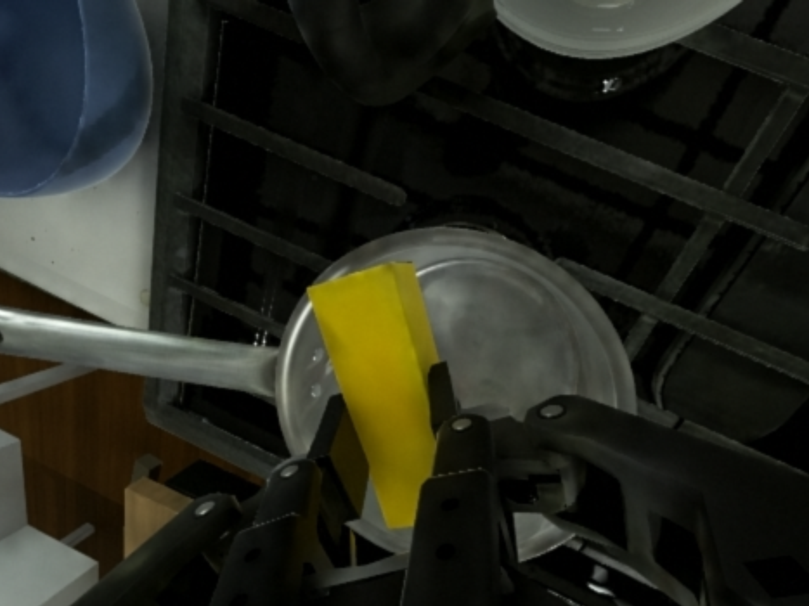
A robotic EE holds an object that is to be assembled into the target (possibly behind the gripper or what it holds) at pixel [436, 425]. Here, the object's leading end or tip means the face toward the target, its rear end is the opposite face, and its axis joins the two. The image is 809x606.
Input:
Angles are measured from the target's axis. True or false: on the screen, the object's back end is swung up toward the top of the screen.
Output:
True
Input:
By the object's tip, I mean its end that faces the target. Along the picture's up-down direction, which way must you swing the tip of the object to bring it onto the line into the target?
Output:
Upward
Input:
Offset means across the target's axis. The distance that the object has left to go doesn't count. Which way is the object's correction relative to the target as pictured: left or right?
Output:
Right
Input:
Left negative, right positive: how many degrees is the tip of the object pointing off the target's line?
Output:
-2°
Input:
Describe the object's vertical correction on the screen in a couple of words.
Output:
Move it down
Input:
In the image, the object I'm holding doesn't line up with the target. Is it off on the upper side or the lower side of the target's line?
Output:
upper
